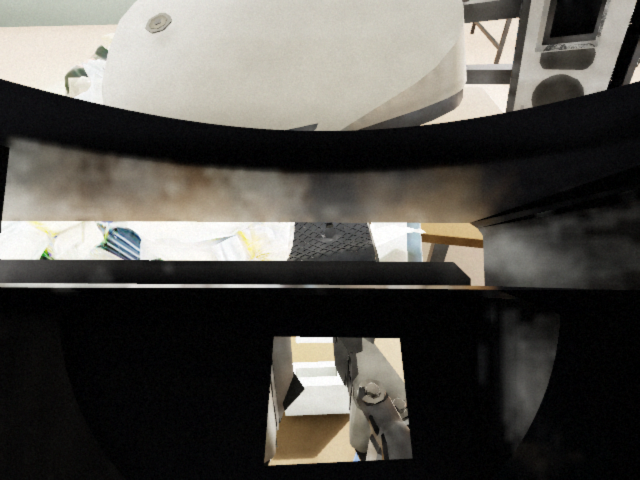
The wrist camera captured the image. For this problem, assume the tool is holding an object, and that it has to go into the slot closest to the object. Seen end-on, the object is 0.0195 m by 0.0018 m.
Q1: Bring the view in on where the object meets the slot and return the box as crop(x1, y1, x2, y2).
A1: crop(270, 330, 370, 430)
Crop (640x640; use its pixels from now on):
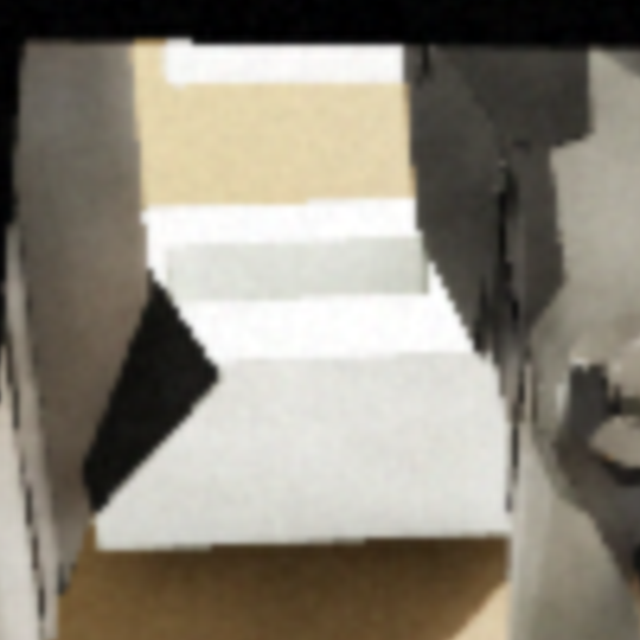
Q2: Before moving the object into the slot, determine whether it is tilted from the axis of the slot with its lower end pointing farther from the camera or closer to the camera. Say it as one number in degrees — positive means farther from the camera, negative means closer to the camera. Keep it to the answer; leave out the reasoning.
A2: -14
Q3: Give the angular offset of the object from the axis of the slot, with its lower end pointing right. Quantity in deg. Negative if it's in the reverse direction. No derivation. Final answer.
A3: -1
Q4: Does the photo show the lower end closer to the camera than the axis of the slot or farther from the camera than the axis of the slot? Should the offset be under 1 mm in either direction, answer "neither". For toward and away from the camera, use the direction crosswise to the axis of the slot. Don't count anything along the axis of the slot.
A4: neither
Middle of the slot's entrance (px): (295, 269)
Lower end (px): (291, 75)
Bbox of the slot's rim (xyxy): [160, 234, 431, 305]
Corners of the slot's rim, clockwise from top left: (161, 244), (426, 234), (431, 294), (160, 305)
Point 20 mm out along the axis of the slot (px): (290, 146)
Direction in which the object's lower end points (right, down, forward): [0.01, 0.89, 0.46]
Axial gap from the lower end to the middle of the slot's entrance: 30.3 mm
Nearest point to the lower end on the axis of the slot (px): (287, 75)
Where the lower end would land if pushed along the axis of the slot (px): (299, 269)
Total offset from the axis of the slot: 0.3 mm
